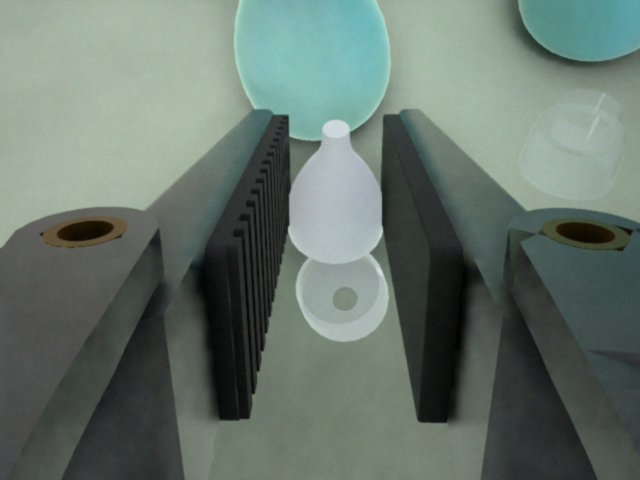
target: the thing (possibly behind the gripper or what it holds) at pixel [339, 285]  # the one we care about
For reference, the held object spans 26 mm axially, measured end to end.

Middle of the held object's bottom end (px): [335, 225]
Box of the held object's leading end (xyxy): [287, 189, 383, 264]
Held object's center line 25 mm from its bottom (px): [336, 133]
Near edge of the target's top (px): [353, 327]
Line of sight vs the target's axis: 18°
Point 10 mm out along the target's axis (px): [333, 270]
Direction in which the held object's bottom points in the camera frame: [0.01, 0.61, 0.79]
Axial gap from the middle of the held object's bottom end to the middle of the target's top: 9 mm
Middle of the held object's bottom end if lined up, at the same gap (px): [334, 271]
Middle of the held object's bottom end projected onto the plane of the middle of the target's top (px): [340, 241]
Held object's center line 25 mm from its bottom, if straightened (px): [317, 167]
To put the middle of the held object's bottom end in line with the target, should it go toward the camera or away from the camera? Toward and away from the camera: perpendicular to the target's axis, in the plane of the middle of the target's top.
Toward
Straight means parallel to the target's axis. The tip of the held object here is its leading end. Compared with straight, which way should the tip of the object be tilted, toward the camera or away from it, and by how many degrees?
Away from the camera, 14°
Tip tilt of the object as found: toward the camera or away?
As found, the tip is tilted 14° toward the camera.
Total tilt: 18°
